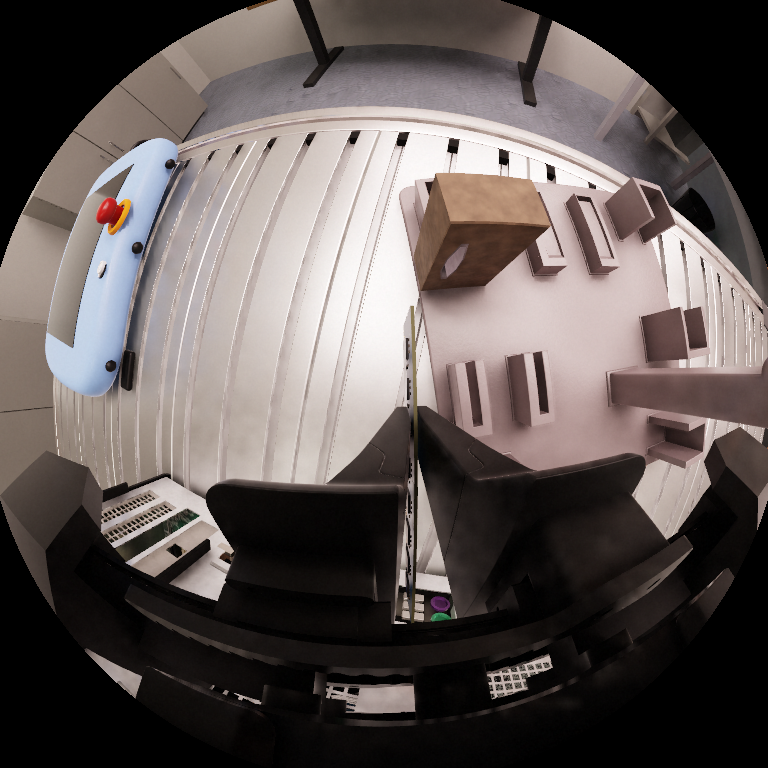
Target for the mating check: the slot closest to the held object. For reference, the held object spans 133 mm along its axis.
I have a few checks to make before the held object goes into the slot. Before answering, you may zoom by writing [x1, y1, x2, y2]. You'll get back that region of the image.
[230, 160, 650, 580]
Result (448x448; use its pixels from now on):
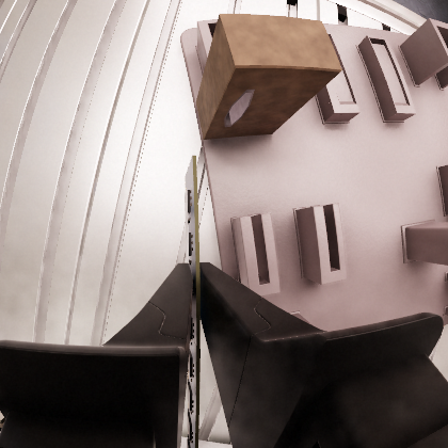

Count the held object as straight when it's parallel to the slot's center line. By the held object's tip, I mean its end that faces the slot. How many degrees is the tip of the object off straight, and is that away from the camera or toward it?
4°, away from the camera

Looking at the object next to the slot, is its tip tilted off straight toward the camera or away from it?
Its tip is tilted off away from the camera.
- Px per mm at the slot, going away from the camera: 0.9
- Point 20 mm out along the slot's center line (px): (247, 156)
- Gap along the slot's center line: 23 mm

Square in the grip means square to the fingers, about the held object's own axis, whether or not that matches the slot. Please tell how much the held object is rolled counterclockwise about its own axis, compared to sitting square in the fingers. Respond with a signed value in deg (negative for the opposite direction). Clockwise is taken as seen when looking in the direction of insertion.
-1
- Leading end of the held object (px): (189, 167)

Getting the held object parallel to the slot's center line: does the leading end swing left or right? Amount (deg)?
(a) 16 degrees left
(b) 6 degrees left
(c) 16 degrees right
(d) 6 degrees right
b
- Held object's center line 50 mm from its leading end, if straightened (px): (208, 299)

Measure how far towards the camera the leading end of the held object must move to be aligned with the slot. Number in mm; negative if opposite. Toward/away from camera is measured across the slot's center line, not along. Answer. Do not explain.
-9

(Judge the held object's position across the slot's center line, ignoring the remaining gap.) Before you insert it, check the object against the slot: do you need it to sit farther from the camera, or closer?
Farther
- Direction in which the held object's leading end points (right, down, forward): [-0.02, -1.00, 0.03]
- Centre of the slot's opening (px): (237, 110)

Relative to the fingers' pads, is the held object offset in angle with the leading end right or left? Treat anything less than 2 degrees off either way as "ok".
ok
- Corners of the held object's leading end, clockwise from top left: (192, 154), (196, 154), (187, 176), (184, 176)
